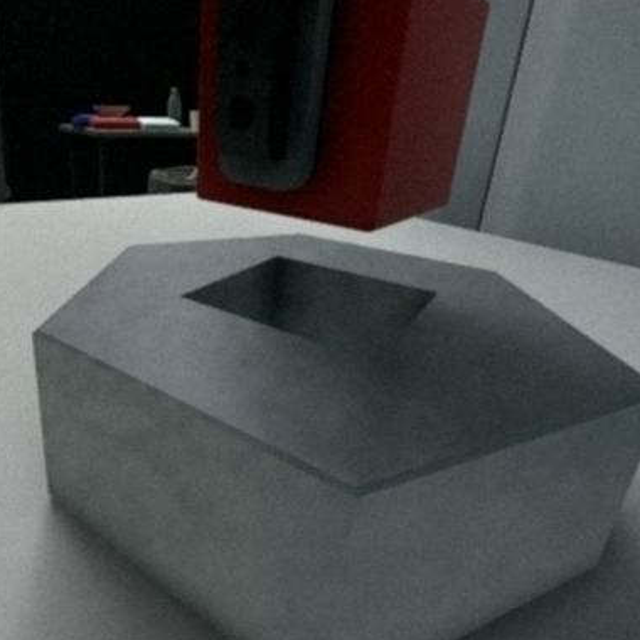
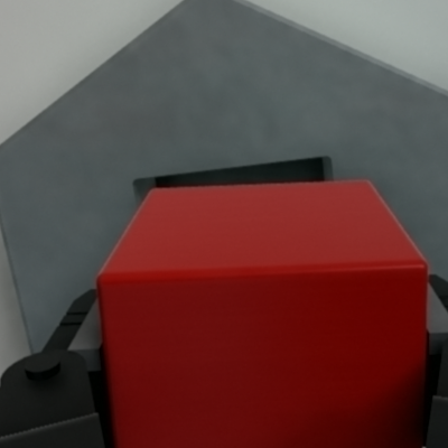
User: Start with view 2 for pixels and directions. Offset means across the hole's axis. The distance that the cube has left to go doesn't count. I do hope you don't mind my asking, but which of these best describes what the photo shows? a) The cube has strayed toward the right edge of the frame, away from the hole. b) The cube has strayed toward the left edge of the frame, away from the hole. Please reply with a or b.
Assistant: a
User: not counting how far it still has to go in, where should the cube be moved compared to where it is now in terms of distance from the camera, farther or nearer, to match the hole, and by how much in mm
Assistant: farther, 3.6 mm
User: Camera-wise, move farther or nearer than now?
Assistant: Farther
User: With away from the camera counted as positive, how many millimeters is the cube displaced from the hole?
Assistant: -3.6 mm
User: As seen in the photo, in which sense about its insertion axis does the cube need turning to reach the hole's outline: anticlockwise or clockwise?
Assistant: anticlockwise
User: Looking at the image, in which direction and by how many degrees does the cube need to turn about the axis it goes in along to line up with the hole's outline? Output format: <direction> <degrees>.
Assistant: counterclockwise 5
